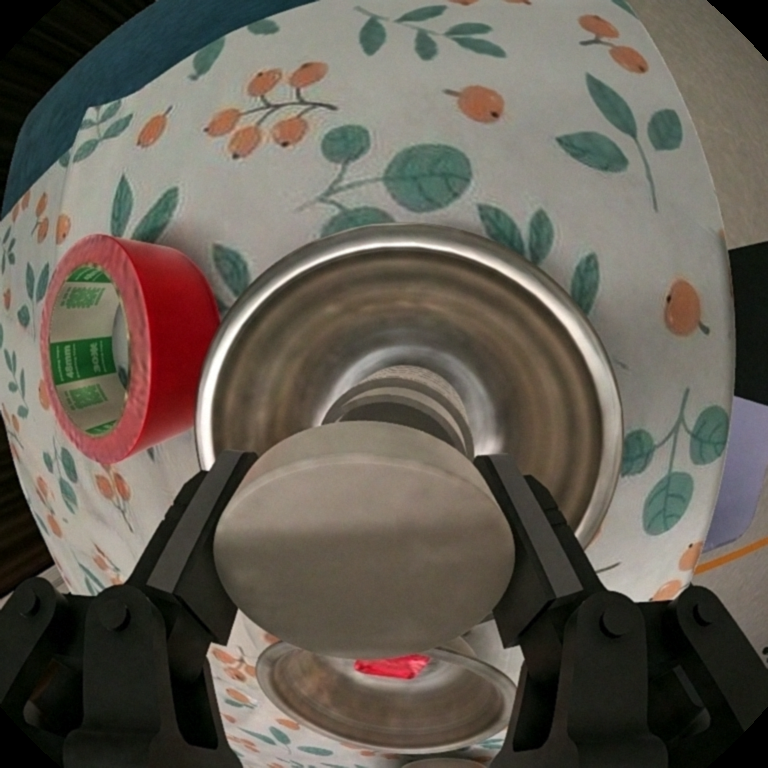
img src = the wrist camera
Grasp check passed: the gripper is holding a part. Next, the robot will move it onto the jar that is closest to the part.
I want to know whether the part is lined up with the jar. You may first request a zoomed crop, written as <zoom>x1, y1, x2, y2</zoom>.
<zoom>170, 250, 570, 650</zoom>
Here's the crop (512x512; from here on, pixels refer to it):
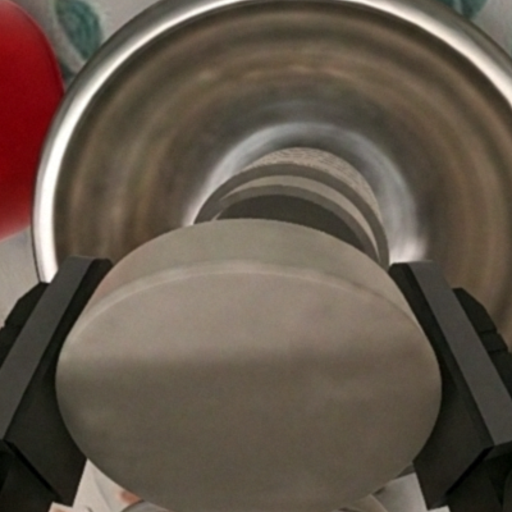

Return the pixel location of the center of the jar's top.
[278, 286]

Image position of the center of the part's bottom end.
[248, 374]

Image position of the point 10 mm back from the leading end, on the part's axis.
[247, 423]

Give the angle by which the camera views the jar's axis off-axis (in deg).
25.5 deg

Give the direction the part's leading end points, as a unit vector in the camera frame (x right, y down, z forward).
[-0.03, -0.27, 0.96]

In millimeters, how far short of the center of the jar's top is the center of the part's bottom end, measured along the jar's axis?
29.4 mm

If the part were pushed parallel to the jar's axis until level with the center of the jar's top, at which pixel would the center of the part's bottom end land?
[279, 294]

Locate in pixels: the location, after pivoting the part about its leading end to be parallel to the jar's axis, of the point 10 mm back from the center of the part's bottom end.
[232, 416]

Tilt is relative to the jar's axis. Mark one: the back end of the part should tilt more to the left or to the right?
left

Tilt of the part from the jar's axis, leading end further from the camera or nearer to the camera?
nearer

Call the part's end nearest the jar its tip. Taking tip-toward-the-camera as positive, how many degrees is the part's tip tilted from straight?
2.5 degrees

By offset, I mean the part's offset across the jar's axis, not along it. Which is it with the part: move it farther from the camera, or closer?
Move it closer to the camera, 1.7 mm.
